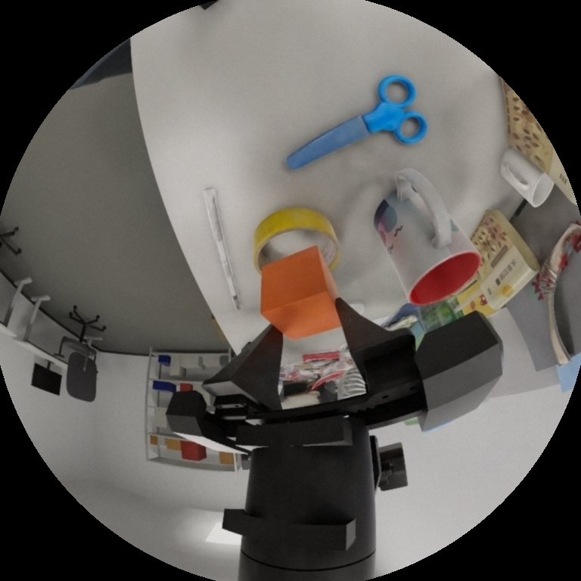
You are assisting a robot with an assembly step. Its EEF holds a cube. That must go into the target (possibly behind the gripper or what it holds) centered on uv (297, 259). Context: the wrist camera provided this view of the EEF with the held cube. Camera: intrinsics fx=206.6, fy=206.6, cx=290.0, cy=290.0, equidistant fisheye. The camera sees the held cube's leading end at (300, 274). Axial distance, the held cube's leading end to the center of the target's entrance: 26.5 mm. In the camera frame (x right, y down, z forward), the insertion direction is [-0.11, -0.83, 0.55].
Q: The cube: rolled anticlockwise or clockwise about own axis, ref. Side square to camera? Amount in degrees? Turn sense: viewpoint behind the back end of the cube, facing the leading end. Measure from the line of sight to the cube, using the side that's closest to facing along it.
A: 18 degrees anticlockwise
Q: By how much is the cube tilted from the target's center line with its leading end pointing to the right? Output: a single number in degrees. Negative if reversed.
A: +1
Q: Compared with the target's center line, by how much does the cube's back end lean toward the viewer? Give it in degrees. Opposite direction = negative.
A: +6
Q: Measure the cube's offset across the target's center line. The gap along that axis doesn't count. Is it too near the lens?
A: Yes
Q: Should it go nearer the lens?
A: No
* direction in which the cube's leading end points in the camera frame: [-0.07, -0.77, 0.63]
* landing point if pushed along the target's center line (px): (296, 253)
